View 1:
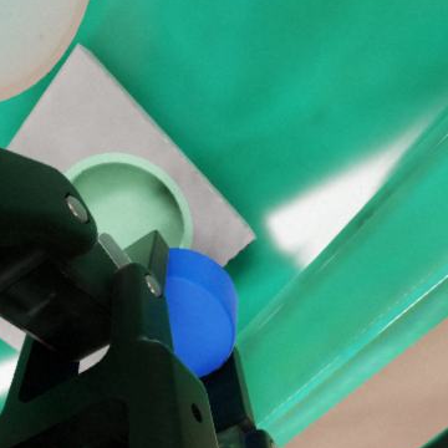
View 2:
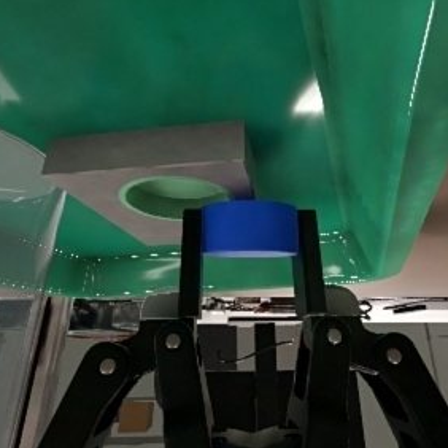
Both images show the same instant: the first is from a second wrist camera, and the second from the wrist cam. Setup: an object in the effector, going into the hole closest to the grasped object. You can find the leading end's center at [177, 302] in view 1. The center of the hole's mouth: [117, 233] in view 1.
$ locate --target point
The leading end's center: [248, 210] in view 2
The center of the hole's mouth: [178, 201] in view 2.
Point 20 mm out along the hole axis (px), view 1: [106, 255]
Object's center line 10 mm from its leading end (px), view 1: [172, 320]
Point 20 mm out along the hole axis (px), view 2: [175, 250]
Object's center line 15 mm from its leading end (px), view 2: [248, 249]
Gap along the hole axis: 5.1 mm
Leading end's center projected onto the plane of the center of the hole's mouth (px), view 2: [248, 198]
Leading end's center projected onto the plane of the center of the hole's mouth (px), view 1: [177, 296]

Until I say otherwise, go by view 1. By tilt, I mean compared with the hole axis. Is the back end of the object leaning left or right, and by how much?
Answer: Left, 7°

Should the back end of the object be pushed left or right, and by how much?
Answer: Right, 7°

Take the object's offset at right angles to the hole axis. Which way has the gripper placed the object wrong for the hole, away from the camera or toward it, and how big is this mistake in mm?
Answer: Away from the camera, 16.4 mm.

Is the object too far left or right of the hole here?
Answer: right

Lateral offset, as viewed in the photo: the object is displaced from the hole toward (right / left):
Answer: Right

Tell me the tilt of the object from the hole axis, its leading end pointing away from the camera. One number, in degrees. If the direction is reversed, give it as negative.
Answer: -8

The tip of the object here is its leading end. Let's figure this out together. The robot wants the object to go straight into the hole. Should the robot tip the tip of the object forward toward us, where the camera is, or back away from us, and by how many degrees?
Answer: Back away from us, 8 degrees.

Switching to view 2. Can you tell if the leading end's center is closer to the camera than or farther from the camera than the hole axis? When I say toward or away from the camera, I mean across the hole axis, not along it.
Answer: Closer
